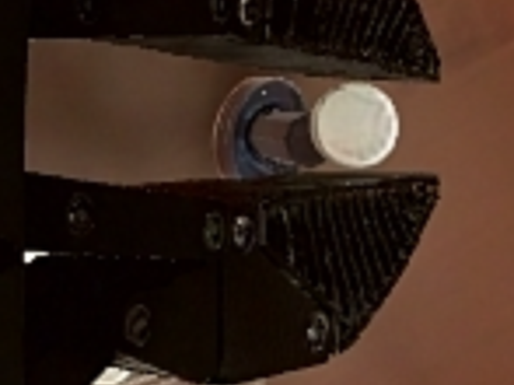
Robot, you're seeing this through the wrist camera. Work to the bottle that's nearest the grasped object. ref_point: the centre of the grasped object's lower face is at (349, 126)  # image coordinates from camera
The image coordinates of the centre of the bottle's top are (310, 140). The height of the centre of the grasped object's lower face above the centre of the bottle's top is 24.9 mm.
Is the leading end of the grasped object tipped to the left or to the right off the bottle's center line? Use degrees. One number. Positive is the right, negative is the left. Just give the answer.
+15
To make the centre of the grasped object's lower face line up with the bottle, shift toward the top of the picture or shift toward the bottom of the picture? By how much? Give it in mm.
Down, 3.9 mm
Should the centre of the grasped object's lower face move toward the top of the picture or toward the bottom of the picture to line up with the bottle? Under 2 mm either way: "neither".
Down
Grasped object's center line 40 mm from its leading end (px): (355, 126)
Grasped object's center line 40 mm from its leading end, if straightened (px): (412, 129)
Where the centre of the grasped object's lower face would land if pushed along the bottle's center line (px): (320, 124)
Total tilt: 15°
